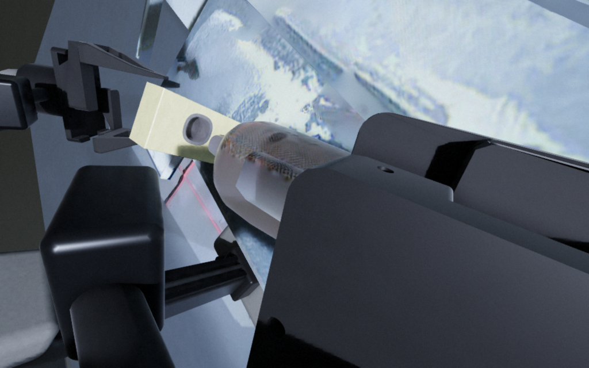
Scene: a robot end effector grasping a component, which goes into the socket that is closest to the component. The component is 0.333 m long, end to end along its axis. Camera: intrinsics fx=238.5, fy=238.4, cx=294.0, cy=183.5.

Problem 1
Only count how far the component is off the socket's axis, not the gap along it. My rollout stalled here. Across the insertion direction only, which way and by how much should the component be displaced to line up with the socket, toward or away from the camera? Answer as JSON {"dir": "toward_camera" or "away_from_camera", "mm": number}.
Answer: {"dir": "toward_camera", "mm": 10.5}

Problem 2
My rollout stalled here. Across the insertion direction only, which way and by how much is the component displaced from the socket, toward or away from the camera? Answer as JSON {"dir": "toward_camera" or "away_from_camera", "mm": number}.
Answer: {"dir": "away_from_camera", "mm": 10.5}

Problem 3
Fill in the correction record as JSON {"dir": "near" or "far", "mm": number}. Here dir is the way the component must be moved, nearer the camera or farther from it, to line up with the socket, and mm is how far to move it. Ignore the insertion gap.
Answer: {"dir": "near", "mm": 10.5}

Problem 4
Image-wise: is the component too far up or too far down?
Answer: Too far down

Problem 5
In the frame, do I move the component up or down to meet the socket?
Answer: up

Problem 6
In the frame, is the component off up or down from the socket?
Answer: down
